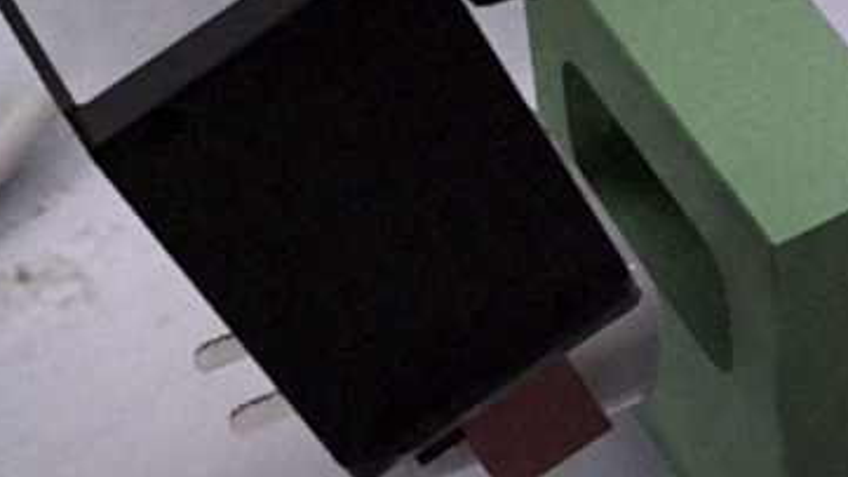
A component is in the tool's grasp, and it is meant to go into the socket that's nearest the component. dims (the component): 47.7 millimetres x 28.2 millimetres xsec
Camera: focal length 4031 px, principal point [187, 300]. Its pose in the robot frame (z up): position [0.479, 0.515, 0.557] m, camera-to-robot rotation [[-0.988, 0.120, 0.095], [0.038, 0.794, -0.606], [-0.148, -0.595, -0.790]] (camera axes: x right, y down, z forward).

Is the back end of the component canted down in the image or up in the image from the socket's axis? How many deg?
up, 4°

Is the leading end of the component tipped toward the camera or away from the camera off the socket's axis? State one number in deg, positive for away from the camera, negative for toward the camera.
4

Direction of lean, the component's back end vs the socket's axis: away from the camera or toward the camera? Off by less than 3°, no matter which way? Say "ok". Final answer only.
toward

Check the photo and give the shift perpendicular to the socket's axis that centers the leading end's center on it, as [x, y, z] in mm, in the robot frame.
[0.0, 0.0, 0.7]

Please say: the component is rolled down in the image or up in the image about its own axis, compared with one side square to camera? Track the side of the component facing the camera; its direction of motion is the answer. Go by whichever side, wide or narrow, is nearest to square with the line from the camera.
up

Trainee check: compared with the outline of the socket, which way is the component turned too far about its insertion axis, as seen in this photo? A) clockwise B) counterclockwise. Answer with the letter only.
A

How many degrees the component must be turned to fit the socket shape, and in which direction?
2° counterclockwise

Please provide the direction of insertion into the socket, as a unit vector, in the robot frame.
[-0.92, -0.39, 0.00]

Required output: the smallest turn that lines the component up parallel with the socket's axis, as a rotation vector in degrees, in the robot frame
[-2, 5, 1]

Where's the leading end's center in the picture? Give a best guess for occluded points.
[593, 244]

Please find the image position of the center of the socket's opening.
[646, 216]

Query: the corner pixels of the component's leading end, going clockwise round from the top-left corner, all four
[524, 82], [672, 299], [663, 407], [520, 192]

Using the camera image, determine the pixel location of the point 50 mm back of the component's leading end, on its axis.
[298, 362]

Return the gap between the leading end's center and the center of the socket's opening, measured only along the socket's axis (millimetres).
9 mm

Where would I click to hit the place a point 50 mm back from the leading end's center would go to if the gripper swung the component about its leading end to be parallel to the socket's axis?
[302, 383]

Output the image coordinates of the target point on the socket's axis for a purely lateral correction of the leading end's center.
[593, 241]

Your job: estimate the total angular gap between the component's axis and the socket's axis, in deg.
6°
